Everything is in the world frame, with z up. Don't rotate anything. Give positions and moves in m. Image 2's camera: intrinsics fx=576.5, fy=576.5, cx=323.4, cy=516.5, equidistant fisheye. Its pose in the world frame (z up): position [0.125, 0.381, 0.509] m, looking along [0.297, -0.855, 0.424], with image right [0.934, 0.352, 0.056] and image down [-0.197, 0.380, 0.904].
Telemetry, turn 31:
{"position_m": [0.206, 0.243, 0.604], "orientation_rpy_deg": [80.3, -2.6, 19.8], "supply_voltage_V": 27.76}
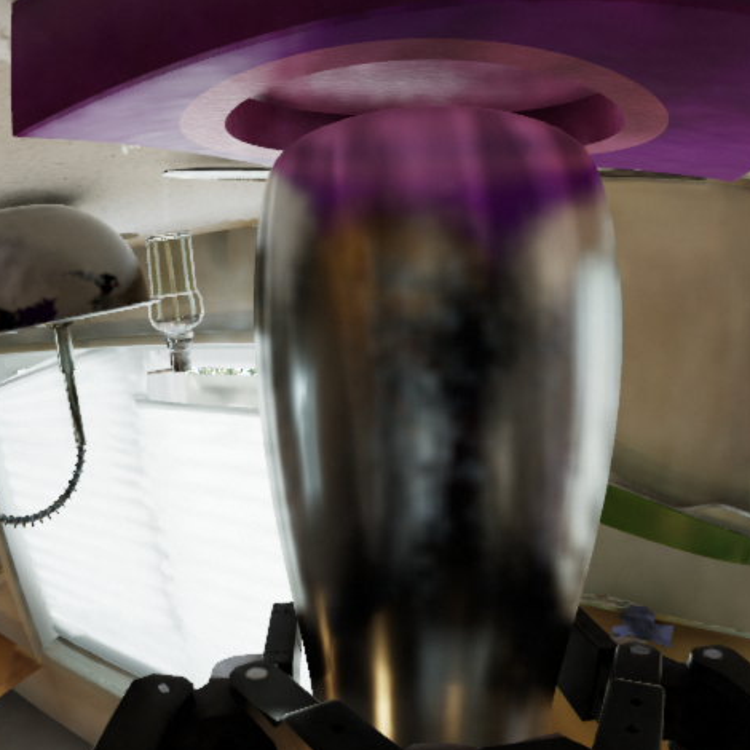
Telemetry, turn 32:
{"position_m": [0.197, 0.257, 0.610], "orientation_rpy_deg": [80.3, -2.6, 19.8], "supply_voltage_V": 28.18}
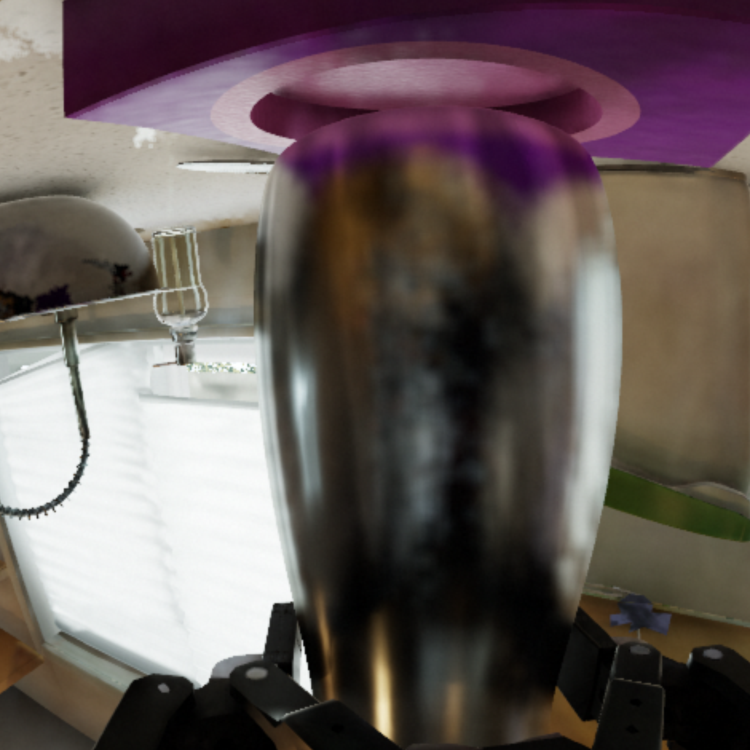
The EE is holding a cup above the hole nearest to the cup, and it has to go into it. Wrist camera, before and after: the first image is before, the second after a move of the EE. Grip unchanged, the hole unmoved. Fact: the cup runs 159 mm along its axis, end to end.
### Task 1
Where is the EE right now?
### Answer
[0.197, 0.257, 0.610]
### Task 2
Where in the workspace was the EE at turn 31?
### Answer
[0.206, 0.243, 0.604]
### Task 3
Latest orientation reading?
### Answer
[80.3, -2.6, 19.8]
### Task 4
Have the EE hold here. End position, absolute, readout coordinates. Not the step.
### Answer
[0.197, 0.257, 0.610]
